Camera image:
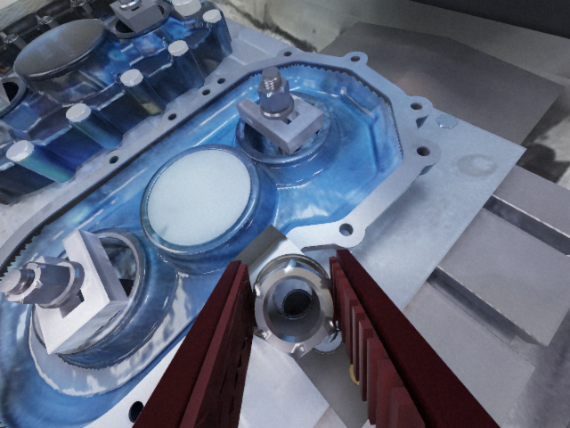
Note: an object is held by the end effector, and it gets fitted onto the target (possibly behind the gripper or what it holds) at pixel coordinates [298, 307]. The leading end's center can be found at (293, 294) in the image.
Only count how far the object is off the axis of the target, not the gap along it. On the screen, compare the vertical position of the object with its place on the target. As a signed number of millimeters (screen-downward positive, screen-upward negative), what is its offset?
-5.0 mm
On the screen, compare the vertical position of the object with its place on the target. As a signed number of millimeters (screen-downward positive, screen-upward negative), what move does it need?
+5.0 mm
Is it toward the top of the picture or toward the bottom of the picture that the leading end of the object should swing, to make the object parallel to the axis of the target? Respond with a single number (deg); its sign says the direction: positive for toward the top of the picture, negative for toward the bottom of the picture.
-10
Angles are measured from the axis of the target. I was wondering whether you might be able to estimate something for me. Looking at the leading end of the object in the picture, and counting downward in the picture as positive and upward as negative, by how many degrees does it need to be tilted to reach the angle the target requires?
+10°
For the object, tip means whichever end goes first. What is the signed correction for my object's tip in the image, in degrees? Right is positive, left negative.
6°
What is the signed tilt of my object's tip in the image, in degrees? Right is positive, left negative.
-6°
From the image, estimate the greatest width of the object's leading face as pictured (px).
85 px
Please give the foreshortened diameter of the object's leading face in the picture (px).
79 px
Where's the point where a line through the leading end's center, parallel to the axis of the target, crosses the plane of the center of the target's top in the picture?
(294, 294)
